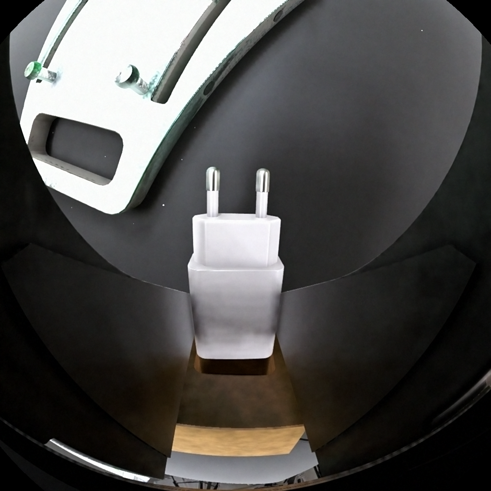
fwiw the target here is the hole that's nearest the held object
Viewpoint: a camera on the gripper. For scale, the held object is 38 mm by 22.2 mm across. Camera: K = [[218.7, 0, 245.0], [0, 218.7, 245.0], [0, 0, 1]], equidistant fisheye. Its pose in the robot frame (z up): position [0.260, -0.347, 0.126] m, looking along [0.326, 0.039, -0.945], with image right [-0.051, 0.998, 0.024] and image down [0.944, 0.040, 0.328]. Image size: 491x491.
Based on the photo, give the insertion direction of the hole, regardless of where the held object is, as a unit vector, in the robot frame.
[1.00, 0.00, 0.00]
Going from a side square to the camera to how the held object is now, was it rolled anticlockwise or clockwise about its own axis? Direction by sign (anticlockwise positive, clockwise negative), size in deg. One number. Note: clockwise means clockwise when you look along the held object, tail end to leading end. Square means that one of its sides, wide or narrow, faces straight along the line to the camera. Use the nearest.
2
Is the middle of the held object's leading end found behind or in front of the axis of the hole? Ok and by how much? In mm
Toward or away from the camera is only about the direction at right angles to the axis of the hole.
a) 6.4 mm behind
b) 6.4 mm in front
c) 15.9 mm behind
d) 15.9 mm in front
a
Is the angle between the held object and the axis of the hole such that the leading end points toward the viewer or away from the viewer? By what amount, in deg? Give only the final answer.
1° toward
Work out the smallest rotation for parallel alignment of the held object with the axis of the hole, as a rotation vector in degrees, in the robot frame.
[0, 1, -1]
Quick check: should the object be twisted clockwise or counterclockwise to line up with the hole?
clockwise
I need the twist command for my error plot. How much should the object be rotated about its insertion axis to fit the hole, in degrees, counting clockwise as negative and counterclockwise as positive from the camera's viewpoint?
-2°
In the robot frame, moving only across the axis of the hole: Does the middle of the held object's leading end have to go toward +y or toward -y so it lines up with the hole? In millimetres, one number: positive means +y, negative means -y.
0.3
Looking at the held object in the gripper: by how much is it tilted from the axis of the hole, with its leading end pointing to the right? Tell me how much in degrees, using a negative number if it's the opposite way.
1
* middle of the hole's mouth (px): (234, 357)
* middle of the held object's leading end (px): (234, 343)
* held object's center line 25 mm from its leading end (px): (235, 304)
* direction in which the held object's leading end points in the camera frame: [-0.04, 0.95, 0.31]
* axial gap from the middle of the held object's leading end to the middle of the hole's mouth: 3.5 mm
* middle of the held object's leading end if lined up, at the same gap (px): (234, 352)
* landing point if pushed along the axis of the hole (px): (234, 348)
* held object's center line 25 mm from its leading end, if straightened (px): (235, 305)
